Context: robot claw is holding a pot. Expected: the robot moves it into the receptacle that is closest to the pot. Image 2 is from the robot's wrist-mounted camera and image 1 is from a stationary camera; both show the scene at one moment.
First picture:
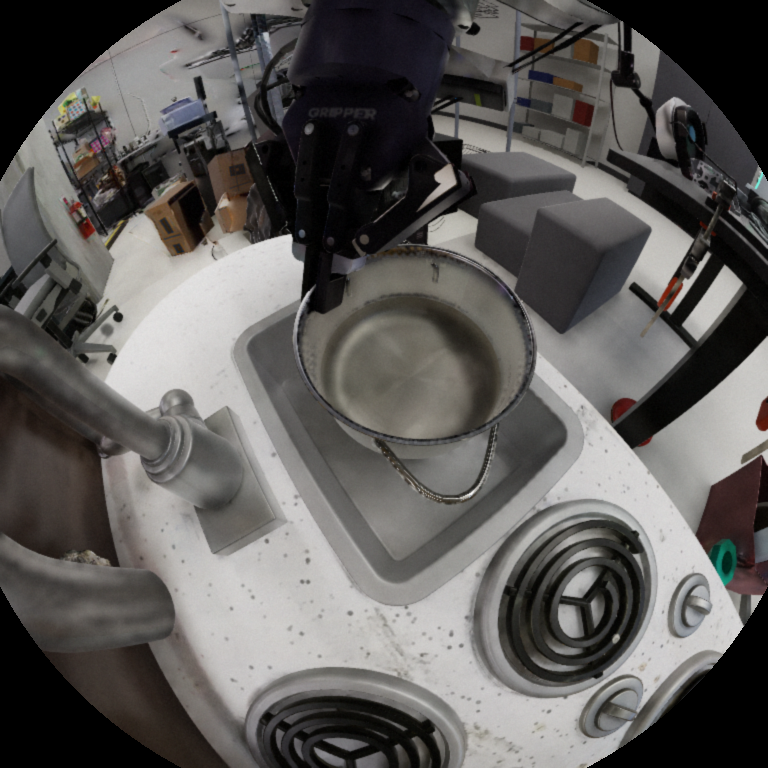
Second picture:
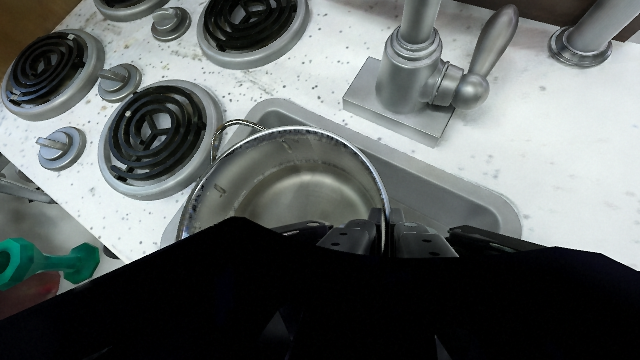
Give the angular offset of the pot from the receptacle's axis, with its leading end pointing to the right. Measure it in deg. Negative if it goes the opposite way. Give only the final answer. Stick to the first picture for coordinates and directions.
-2
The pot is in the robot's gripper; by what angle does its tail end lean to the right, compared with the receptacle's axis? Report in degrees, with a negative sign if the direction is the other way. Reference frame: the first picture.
2
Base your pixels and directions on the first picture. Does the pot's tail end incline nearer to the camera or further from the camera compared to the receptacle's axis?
Nearer
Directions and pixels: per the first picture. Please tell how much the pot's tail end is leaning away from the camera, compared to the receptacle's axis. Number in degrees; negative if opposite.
-6
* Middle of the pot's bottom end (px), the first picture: [410, 376]
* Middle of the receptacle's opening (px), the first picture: [389, 381]
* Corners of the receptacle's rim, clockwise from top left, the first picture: [242, 341], [388, 265], [573, 433], [390, 591]
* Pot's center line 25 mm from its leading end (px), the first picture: [412, 357]
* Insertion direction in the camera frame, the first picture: [0.06, 0.53, 0.85]
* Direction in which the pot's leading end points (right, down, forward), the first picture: [0.02, 0.44, 0.90]
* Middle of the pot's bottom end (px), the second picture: [305, 239]
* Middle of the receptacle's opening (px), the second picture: [323, 232]
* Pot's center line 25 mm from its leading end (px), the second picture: [295, 233]
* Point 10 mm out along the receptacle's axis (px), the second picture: [321, 231]
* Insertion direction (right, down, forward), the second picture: [0.16, 0.31, 0.94]
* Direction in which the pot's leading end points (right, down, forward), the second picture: [0.24, 0.37, 0.90]
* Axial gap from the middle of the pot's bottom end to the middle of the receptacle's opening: 7 mm
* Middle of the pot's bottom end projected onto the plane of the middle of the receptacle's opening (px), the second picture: [307, 239]
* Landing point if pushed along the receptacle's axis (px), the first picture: [409, 381]
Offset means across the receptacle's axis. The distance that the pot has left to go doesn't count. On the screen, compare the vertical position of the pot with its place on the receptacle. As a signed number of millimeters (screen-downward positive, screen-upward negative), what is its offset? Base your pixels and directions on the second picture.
+6 mm
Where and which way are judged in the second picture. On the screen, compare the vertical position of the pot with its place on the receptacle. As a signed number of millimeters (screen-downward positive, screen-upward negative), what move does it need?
-6 mm
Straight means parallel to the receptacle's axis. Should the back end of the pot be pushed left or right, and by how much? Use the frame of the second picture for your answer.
Right, 5°
